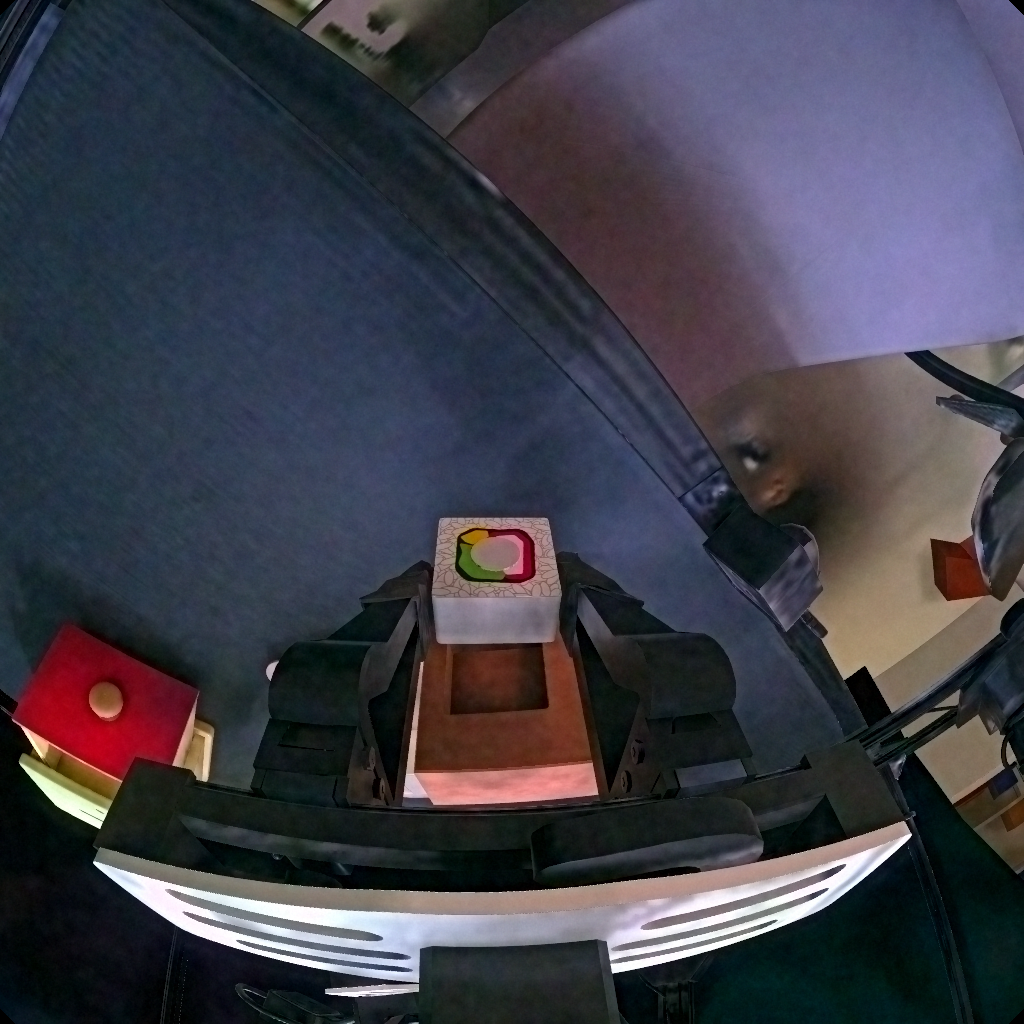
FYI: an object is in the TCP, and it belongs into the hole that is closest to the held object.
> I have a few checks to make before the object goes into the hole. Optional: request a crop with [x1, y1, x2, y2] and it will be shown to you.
[340, 490, 620, 770]
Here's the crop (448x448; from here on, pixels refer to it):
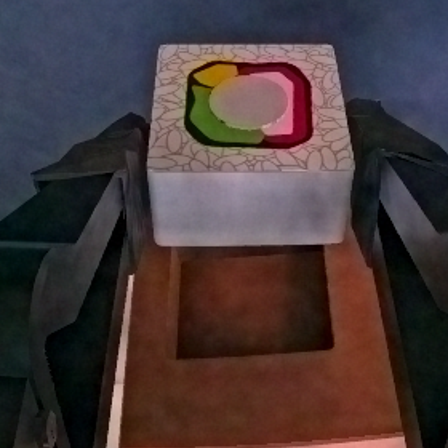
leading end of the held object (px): [247, 178]
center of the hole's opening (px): [248, 286]
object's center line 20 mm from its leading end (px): [248, 107]
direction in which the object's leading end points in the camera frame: [-0.04, 0.81, 0.59]
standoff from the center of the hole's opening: 33.6 mm
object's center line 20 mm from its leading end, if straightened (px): [236, 108]
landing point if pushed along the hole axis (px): [261, 271]
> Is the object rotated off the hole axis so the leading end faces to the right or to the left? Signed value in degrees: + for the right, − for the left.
-6.6
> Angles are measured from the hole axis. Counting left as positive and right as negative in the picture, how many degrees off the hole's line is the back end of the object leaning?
-6.6°
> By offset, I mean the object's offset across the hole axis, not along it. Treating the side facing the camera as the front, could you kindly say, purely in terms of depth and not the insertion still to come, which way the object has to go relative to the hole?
Toward the front
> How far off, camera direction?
3.8 mm too far from the camera.
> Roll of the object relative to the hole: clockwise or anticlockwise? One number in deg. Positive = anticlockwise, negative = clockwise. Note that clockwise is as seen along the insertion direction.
0.8
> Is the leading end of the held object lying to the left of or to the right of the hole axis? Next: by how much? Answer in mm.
right, 3.8 mm
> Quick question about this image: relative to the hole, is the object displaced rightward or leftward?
It's displaced rightward.
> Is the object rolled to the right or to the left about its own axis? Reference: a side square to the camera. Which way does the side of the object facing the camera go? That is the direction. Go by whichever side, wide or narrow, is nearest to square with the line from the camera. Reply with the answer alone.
right
